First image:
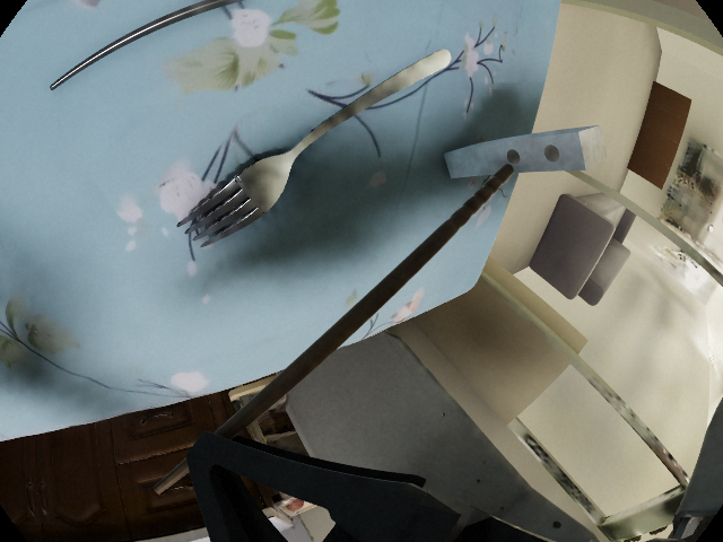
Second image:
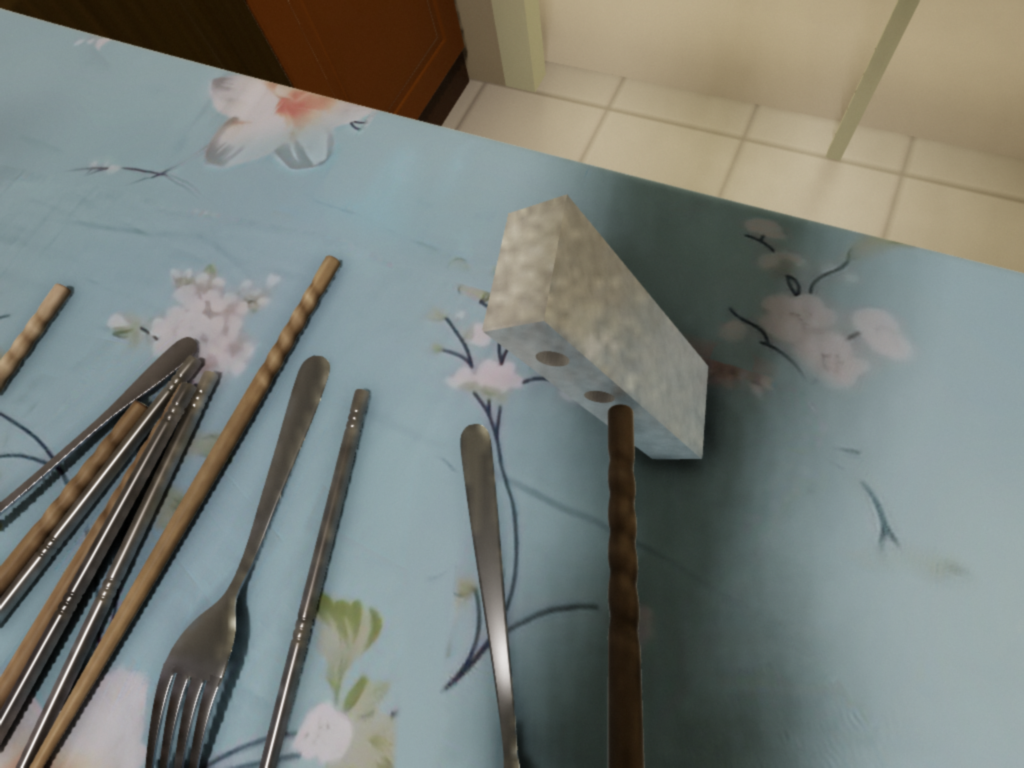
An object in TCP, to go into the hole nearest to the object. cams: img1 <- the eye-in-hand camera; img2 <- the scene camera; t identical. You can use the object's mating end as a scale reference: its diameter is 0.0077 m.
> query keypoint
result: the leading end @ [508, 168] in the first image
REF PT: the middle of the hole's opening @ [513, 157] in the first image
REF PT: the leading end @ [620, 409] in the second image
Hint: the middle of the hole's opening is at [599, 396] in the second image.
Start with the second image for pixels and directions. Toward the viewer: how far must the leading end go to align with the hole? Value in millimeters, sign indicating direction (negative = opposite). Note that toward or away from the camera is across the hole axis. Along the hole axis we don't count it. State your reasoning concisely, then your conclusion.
The second image: leading end at [620, 409], hole at [599, 396]
The first image: leading end at [508, 168], hole at [513, 157]
Let g be the gap along the axis, d the offset away from the second image's camera, and s the offset to the right in the second image
s ≈ 6.8 mm
In the second image it looks 3.1 mm out along the axis: 0.93 g + 0.37 d - 0.01 s = 3.1
In the first image it looks 5.7 mm across the axis (down is positive): -0.65 d + 0.76 s = 5.7
Solving: g = 3.7 mm, d = -0.8 mm
=> -0.8
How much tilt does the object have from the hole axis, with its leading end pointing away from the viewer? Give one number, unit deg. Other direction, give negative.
12
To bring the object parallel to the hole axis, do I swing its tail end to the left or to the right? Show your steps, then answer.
Leading end at [620, 409]
50 mm back along its center line: [622, 572]
If it were straight, that would be at [599, 578]
The difference has a component of 20.5 px to the right
At about 3.82 px/mm, that's 20.5 / 3.82 = 5.4 mm
Its tail end leans asin(5.4 / 50) = 6° that way, so its leading end points to the left
=> Left
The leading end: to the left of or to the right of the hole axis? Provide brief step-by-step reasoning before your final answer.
Leading end at [620, 409], hole at [599, 396]
Gap along the axis ≈ 3.6 mm
Pushed straight in, it lands at [621, 398]
Its miss has a component of 22.3 px to the right
Scale that way ≈ 3.26 px/mm
Offset = 22.3 / 3.26 = 6.8 mm
=> Right
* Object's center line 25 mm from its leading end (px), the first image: [490, 187]
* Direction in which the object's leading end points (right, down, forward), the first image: [0.71, -0.62, 0.34]
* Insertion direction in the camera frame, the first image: [0.85, -0.43, 0.30]
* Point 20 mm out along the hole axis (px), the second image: [591, 458]
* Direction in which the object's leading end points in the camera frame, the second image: [0.09, -0.82, 0.56]
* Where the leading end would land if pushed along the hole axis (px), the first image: [512, 167]
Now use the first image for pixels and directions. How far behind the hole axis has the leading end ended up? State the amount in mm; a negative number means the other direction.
4.1
